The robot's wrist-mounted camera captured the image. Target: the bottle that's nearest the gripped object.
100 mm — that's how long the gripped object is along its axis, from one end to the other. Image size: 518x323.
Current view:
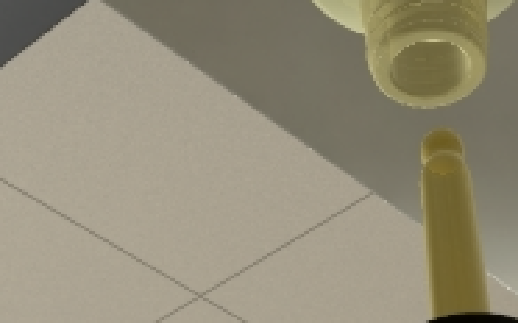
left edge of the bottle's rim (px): (391, 73)
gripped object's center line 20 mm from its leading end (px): (449, 211)
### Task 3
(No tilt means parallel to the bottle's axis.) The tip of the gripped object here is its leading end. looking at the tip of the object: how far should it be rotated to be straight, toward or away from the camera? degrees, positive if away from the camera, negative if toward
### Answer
-22°
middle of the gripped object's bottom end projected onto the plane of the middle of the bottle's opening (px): (434, 70)
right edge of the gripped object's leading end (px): (461, 139)
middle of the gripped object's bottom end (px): (441, 141)
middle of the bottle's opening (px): (430, 69)
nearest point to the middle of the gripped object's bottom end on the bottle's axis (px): (437, 140)
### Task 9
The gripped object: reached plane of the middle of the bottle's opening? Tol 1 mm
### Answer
no
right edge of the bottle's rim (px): (469, 65)
